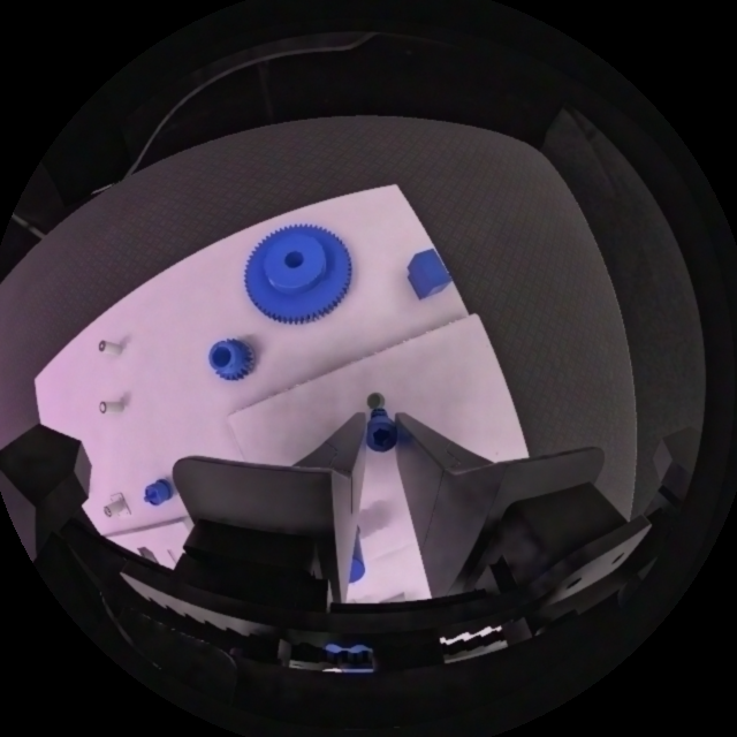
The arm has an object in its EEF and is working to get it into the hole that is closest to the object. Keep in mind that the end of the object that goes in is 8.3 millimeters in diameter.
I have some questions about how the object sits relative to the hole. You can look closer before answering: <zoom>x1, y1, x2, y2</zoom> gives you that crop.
<zoom>330, 330, 450, 450</zoom>
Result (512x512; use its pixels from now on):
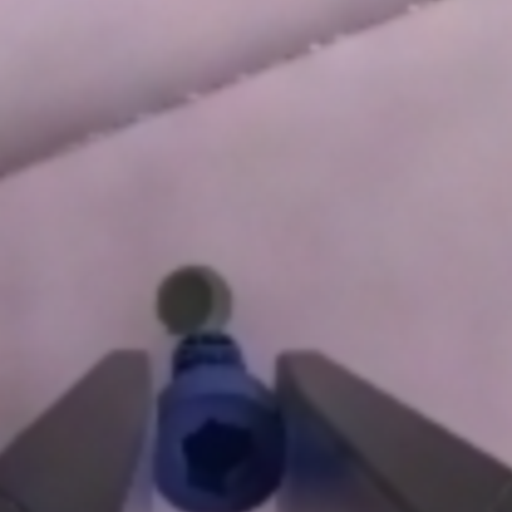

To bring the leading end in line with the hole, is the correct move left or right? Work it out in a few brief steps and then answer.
Leading end at [207, 363], hole at [193, 303]
Gap along the axis ≈ 4.1 mm
Pushed straight in, it lands at [202, 360]
Its miss has a component of 8.3 px right
Scale that way ≈ 8.46 px/mm
Offset = 8.3 / 8.46 = 1.0 mm
So: Left

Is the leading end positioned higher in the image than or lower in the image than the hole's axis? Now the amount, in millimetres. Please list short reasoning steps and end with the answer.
Leading end at [207, 363], hole at [193, 303]
Gap along the axis ≈ 4.1 mm
Pushed straight in, it lands at [202, 360]
Its miss has a component of 57.7 px down in the image
Scale that way ≈ 8.51 px/mm
Offset = 57.7 / 8.51 = 6.8 mm
So: Lower, 6.8 mm

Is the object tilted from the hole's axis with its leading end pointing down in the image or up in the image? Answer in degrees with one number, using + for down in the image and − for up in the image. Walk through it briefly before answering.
Leading end at [207, 363]
20 mm back along its center line: [212, 428]
If it were straight, that would be at [237, 379]
The difference has a component of 49.4 px down in the image
At about 10.22 px/mm, that's 49.4 / 10.22 = 4.8 mm
Its rear end leans asin(4.8 / 20) = 14° that way, so its leading end points up in the image
So: -14

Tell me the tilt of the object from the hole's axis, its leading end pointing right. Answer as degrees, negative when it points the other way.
7

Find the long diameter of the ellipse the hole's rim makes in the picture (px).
77 px

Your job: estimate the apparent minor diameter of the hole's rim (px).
75 px

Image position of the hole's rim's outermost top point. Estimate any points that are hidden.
[193, 264]

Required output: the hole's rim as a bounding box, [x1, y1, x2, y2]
[155, 265, 231, 341]

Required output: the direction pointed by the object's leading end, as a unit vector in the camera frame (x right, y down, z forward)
[0.01, -0.15, 0.99]

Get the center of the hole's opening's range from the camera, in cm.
13.4 cm

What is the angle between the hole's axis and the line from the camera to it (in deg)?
8°
